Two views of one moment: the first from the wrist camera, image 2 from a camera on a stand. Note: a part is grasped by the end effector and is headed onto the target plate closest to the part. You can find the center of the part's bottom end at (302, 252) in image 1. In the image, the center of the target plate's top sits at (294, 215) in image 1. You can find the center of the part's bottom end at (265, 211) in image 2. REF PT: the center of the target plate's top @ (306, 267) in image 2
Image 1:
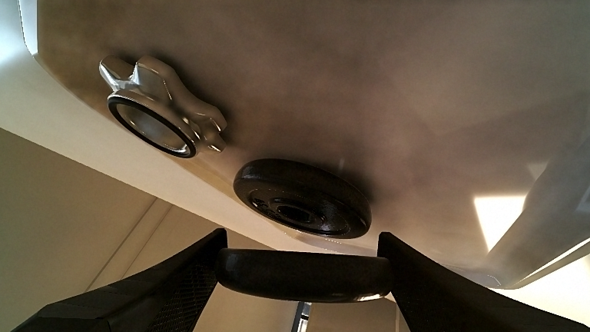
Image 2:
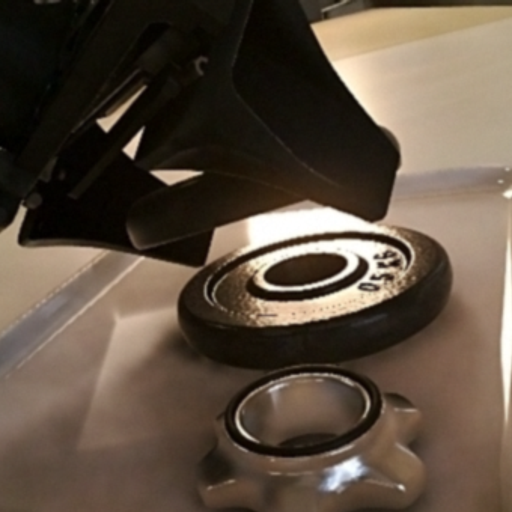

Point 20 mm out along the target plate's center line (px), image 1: (284, 246)
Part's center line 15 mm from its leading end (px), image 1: (301, 282)
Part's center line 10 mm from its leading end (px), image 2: (257, 183)
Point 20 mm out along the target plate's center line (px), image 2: (296, 212)
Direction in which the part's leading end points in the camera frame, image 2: [0.29, 0.95, 0.14]
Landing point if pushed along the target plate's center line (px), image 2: (275, 266)
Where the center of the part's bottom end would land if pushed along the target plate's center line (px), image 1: (311, 219)
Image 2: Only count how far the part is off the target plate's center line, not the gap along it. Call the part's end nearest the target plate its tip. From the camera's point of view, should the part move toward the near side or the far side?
Toward the near side.
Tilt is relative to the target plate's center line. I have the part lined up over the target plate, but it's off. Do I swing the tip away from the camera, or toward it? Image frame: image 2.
Away from the camera.
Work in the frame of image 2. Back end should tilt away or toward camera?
toward
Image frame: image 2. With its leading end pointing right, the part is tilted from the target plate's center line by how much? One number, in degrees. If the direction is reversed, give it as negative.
5
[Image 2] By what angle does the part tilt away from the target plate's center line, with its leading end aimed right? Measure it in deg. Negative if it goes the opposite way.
5
